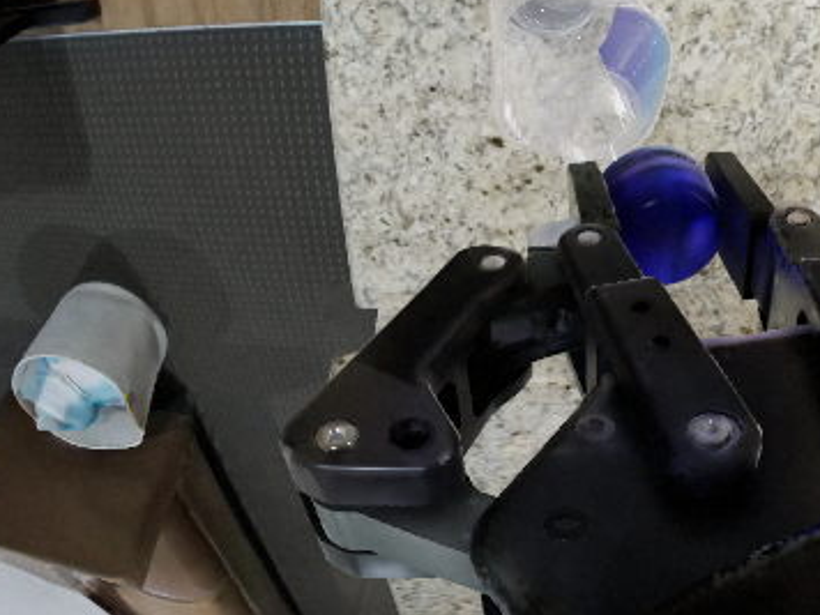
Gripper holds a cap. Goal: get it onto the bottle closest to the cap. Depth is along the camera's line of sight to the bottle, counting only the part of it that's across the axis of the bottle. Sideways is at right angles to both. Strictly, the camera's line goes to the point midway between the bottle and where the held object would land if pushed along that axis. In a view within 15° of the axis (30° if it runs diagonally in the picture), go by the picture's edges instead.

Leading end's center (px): (651, 197)
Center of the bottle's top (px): (602, 145)
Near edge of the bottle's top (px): (588, 109)
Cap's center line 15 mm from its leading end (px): (663, 231)
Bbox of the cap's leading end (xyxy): [592, 144, 708, 246]
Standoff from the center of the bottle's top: 36 mm
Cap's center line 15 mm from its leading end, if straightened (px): (664, 231)
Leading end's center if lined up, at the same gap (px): (623, 211)
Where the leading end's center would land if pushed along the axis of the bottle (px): (625, 133)
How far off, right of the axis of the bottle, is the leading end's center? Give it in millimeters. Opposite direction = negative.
8
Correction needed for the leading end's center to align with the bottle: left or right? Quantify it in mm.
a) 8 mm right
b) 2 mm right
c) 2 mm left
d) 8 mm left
d
